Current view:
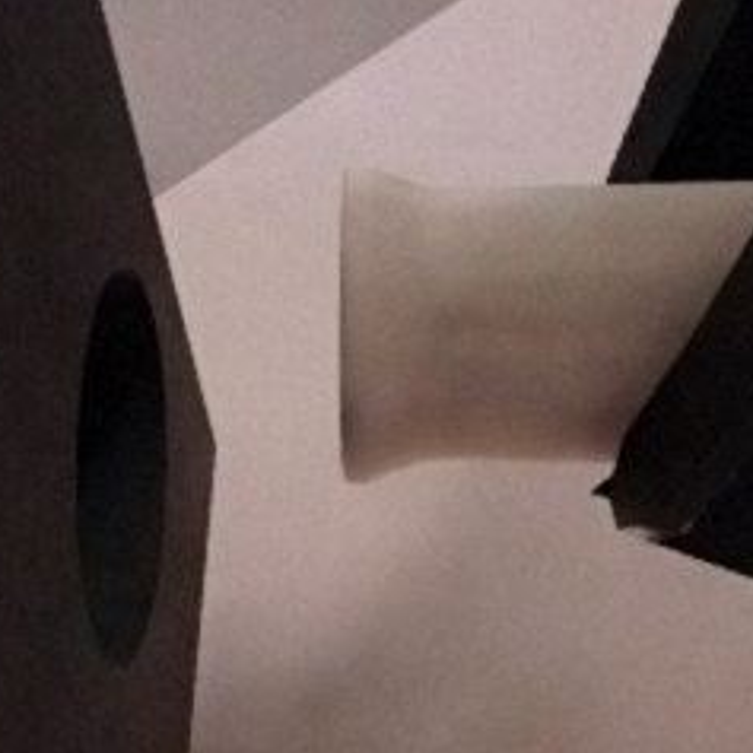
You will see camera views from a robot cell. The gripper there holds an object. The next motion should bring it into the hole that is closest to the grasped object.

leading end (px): (343, 324)
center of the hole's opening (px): (129, 465)
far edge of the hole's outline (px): (167, 455)
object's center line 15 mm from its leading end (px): (515, 324)
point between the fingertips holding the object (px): (708, 442)
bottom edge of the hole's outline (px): (129, 665)
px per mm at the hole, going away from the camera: 2.8
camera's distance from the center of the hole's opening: 9.7 cm
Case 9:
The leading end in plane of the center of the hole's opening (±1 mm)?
no
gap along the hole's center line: 16.8 mm
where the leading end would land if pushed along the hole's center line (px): (166, 327)
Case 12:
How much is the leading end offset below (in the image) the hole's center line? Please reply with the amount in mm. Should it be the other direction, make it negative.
-12.5
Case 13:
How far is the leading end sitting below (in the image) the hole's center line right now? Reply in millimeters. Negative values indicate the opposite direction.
-12.5
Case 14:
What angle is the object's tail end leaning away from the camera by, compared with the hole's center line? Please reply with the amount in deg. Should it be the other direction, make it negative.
1
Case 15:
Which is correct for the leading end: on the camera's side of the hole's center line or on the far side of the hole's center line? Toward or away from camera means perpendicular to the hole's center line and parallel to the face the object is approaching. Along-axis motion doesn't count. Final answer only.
far side
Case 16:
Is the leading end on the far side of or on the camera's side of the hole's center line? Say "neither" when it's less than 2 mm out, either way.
far side
